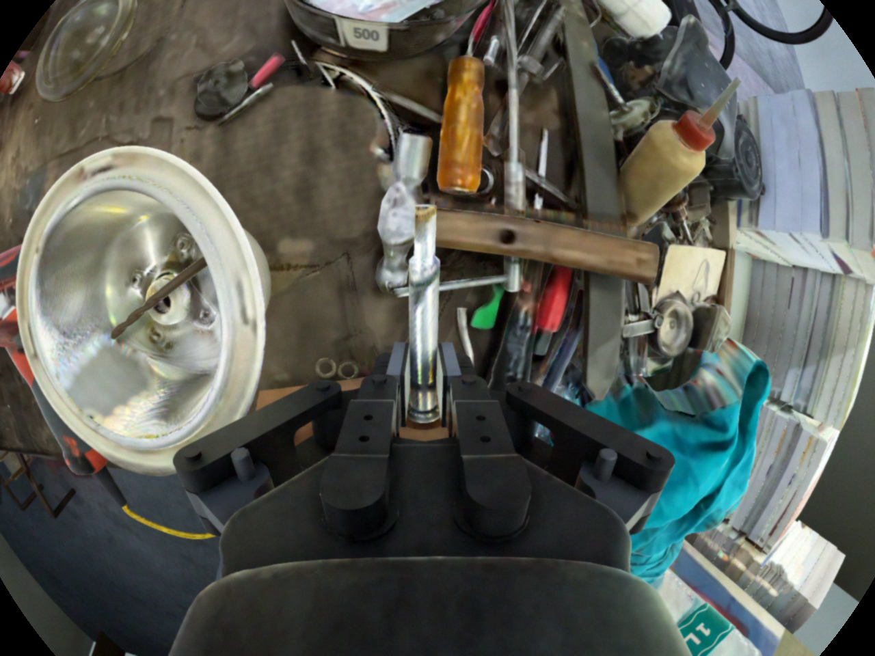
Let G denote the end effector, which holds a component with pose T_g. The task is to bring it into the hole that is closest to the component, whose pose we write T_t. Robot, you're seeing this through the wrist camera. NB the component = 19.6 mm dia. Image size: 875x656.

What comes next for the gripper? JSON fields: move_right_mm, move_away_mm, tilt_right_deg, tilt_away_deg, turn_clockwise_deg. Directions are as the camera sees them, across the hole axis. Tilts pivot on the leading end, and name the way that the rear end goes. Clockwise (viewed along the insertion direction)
{"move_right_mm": 0.1, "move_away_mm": -0.3, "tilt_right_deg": -1, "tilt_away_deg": 13, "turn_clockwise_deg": 0}
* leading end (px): [423, 410]
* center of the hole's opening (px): [423, 417]
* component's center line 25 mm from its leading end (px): [423, 368]
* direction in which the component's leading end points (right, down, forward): [-0.03, 0.89, 0.46]
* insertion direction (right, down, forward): [0.00, 0.97, 0.25]
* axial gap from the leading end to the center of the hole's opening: 0.004 m
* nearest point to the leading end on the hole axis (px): [423, 411]
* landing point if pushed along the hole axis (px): [423, 417]
